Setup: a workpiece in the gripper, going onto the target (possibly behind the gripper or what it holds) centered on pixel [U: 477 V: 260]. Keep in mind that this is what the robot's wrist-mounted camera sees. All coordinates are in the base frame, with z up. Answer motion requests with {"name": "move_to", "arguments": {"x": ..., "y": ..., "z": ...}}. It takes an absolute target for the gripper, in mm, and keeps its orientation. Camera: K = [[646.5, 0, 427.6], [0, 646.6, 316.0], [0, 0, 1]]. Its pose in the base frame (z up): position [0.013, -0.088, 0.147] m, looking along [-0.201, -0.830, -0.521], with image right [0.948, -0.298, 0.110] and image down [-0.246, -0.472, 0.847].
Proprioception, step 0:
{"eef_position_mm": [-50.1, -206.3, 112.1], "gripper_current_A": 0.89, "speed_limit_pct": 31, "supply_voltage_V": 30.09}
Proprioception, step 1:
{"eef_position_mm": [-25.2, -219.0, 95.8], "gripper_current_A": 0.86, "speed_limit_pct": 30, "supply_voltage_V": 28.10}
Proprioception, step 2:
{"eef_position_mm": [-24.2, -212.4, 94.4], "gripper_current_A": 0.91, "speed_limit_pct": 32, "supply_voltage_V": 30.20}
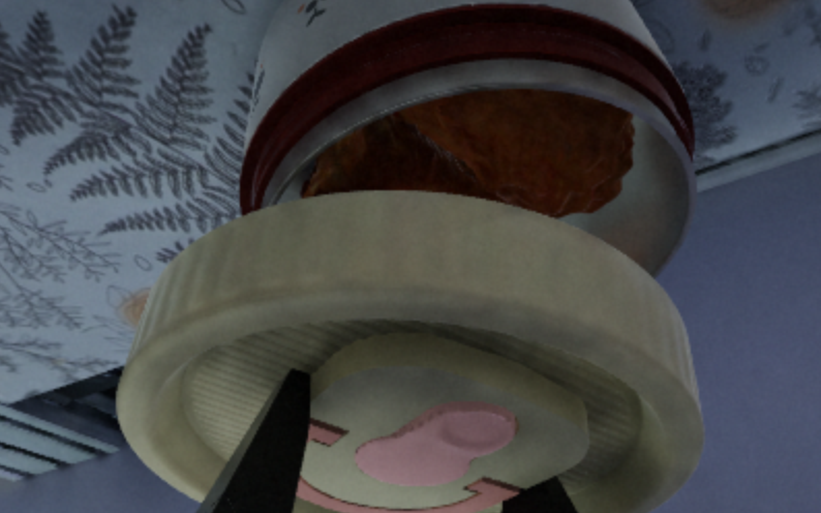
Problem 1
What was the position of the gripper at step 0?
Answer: [-50.1, -206.3, 112.1]
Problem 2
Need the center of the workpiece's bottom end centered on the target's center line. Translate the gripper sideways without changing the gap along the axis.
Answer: {"name": "move_to", "arguments": {"x": -5.6, "y": -217.8, "z": 94.4}}
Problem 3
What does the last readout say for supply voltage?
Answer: 30.20 V
